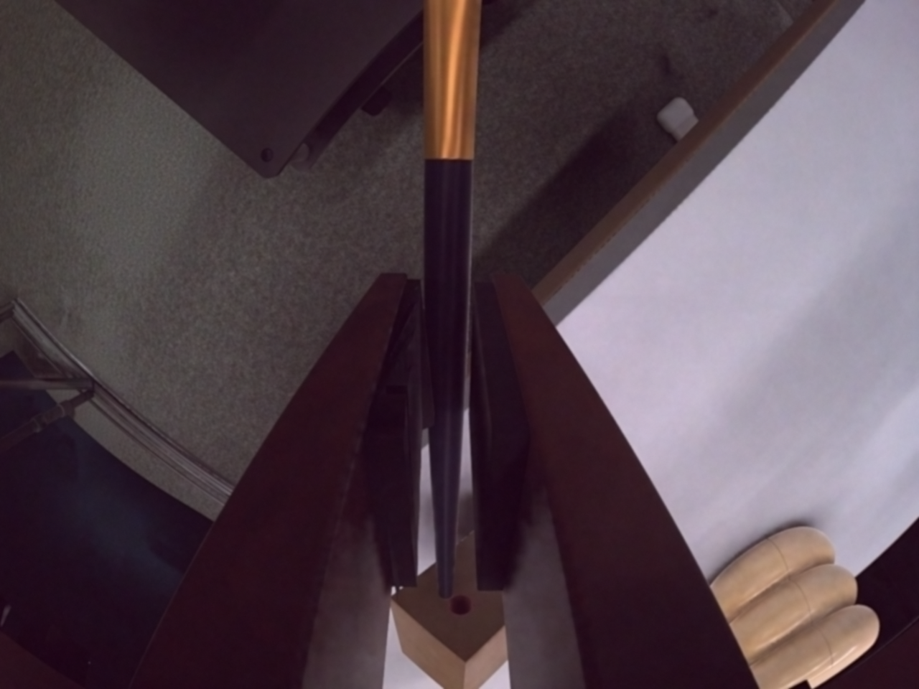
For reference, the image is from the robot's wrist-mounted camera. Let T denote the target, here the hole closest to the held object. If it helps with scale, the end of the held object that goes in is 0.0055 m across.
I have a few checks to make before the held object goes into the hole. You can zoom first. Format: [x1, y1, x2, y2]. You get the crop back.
[390, 540, 500, 650]
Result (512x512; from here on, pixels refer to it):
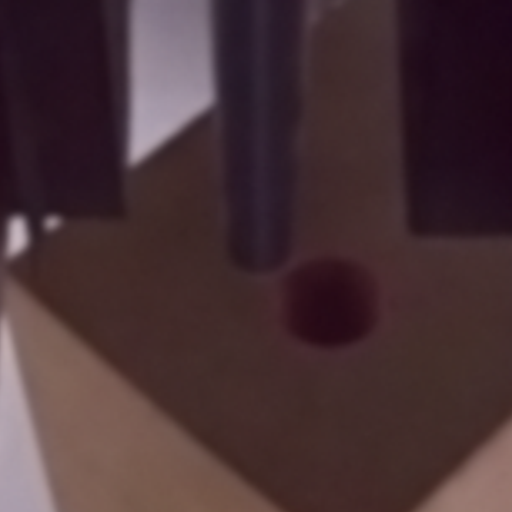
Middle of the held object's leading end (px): (259, 260)
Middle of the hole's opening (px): (329, 302)
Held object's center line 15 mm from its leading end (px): (259, 132)
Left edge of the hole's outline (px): (274, 301)
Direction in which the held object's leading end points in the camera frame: [-0.02, 0.90, 0.44]
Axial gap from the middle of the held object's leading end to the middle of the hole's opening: 12.4 mm
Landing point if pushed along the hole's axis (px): (262, 345)
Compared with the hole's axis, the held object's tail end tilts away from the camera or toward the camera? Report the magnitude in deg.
0.6 degrees away
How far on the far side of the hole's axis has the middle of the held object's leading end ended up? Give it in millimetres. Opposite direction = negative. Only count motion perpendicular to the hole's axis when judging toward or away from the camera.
-3.5
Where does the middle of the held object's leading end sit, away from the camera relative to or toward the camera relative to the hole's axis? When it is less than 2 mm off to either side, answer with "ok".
Toward
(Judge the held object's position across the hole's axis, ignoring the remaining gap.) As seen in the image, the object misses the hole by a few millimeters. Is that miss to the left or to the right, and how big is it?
To the left, 4.4 mm
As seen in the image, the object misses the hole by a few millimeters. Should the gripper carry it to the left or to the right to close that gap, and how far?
To the right, 4.4 mm
